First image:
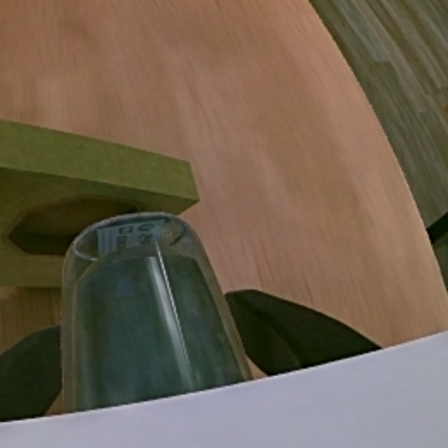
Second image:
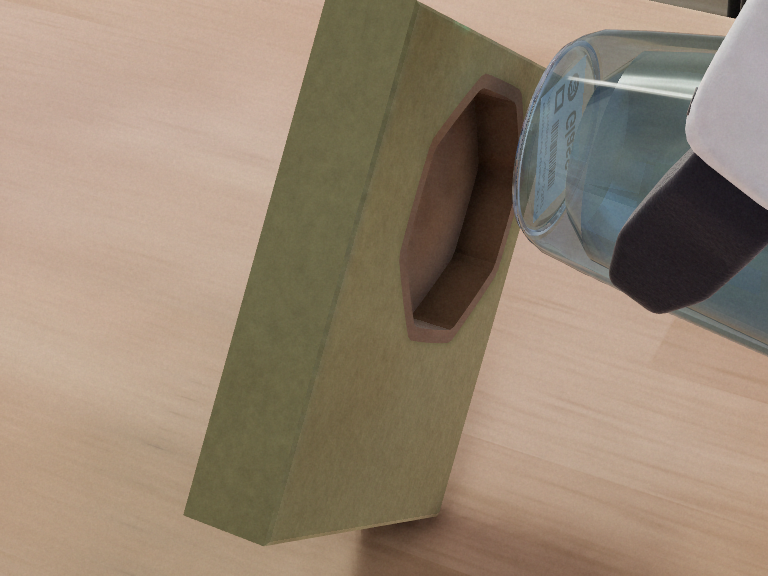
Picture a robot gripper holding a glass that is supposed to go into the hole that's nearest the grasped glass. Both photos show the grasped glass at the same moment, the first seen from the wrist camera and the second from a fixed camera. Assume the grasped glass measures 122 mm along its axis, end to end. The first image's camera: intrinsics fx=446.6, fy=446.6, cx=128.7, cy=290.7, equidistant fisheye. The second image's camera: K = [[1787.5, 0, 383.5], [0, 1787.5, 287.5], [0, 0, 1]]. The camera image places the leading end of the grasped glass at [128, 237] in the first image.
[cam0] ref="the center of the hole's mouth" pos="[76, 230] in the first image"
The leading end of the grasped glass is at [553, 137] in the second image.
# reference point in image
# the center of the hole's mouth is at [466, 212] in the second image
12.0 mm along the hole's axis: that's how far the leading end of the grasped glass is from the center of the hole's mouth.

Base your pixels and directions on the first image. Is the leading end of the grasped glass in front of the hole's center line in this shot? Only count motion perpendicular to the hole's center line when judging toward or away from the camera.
Yes
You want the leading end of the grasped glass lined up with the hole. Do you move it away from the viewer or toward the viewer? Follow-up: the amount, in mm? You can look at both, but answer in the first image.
12 mm away
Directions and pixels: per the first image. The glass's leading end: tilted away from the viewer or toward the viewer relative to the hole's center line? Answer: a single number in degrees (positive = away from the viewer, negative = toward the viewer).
0
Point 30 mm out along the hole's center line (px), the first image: [86, 296]
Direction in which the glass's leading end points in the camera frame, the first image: [-0.19, -0.95, 0.25]
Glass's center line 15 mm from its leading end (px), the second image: [613, 153]
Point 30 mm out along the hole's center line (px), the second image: [585, 246]
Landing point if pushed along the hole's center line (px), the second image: [507, 125]
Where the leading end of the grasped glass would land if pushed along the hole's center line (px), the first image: [123, 210]
